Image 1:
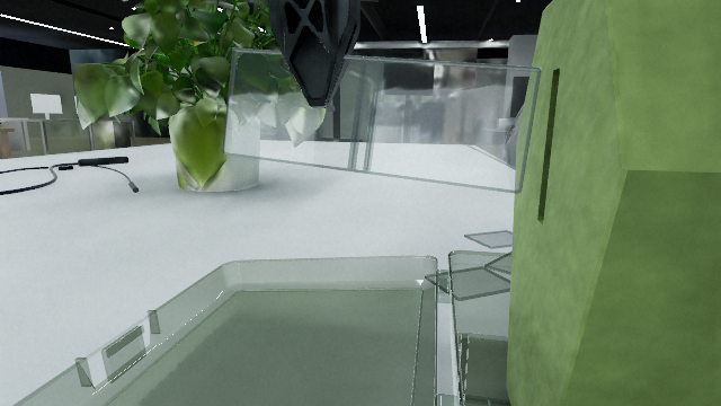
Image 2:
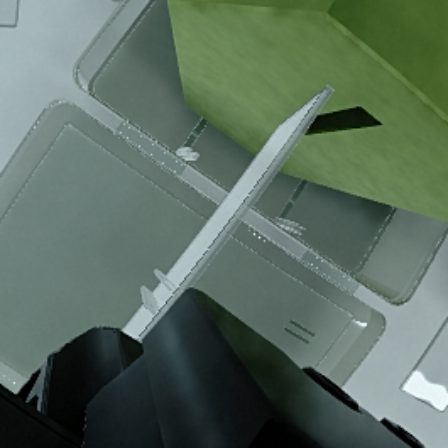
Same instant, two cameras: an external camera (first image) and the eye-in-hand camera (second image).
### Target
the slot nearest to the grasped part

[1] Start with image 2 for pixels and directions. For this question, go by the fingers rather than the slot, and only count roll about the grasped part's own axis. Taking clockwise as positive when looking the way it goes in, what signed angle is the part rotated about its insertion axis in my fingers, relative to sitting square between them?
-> -8°
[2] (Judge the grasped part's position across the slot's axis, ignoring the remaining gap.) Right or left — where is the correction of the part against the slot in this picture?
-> Right
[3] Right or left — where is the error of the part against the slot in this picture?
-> Left
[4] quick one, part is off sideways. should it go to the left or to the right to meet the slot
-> to the right
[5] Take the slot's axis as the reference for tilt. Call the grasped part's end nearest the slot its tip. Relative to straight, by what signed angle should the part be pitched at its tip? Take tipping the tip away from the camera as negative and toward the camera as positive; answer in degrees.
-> +6°
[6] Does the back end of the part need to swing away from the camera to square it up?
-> Yes
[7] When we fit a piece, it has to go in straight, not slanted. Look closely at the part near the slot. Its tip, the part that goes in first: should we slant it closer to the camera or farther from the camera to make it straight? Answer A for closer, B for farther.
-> A
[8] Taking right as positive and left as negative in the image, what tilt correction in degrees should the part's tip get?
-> -3°
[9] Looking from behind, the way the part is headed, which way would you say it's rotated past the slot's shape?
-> Counterclockwise.
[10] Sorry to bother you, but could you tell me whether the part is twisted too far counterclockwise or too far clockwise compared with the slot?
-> Counterclockwise
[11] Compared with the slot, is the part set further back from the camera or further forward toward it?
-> Further forward
